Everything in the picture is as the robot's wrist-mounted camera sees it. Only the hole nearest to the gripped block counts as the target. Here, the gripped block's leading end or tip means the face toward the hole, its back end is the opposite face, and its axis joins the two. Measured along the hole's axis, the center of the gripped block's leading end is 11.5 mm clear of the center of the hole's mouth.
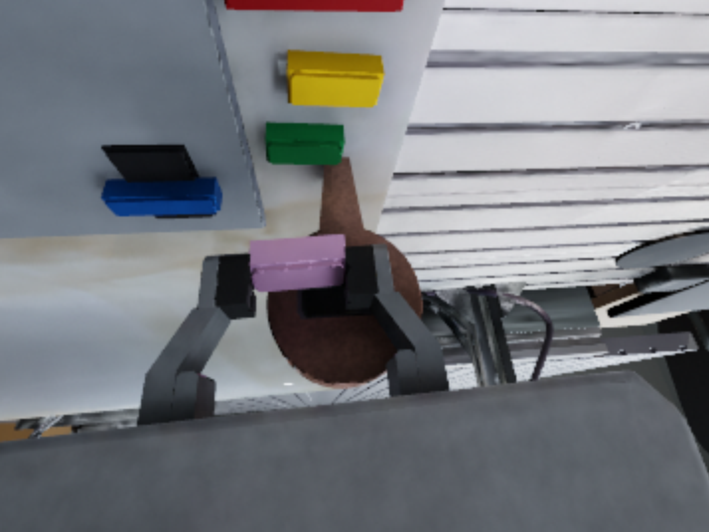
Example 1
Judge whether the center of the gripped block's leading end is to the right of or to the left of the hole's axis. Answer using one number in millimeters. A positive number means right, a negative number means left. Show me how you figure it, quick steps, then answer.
Leading end at [300, 276], hole at [345, 297]
Gap along the axis ≈ 11.5 mm
Pushed straight in, it lands at [301, 285]
Its miss has a component of 44.8 px left
Scale that way ≈ 2.6 px/mm
Offset = 44.8 / 2.6 = 17.2 mm
Answer: -17.2
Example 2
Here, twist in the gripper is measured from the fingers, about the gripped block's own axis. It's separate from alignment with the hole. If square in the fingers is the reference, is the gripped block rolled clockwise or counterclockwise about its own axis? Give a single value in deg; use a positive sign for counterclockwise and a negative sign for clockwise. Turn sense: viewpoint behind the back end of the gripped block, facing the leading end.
1
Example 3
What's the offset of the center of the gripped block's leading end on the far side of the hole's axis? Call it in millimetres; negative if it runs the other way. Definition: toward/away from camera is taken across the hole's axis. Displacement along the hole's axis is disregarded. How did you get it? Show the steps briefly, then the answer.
Leading end at [300, 276], hole at [345, 297]
Gap along the axis ≈ 11.5 mm
Pushed straight in, it lands at [301, 285]
Its miss has a component of 10.2 px to the far side
Scale that way ≈ 2.61 px/mm
Offset = 10.2 / 2.61 = 3.9 mm
Answer: 3.9
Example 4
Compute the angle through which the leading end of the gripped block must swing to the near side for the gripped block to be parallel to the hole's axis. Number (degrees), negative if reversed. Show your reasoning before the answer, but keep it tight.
Leading end at [300, 276]
10 mm back along its center line: [299, 261]
If it were straight, that would be at [299, 266]
The difference has a component of 5.8 px to the far side
At about 2.85 px/mm, that's 5.8 / 2.85 = 2.0 mm
Its back end leans asin(2.0 / 10) = 12° that way, so its leading end points to the near side
Answer: -12
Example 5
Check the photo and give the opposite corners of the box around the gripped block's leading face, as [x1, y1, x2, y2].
[255, 258, 345, 293]
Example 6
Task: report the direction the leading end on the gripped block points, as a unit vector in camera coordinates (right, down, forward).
[-0.05, 0.69, 0.72]
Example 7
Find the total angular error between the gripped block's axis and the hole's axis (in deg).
12°
